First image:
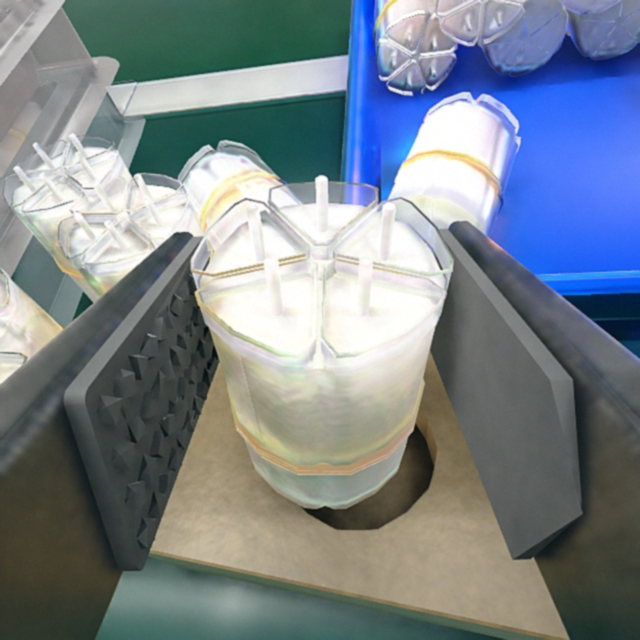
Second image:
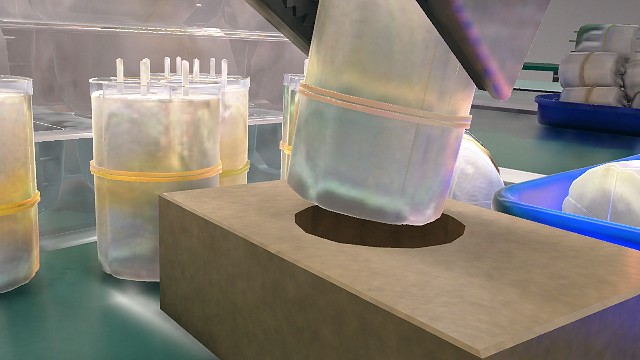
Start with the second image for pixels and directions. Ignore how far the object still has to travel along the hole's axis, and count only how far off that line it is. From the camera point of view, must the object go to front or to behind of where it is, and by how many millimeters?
To front, 5.6 mm
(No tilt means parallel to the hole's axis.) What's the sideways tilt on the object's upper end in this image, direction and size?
Right, 9°
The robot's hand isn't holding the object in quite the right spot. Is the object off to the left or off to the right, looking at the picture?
It's off to the left.
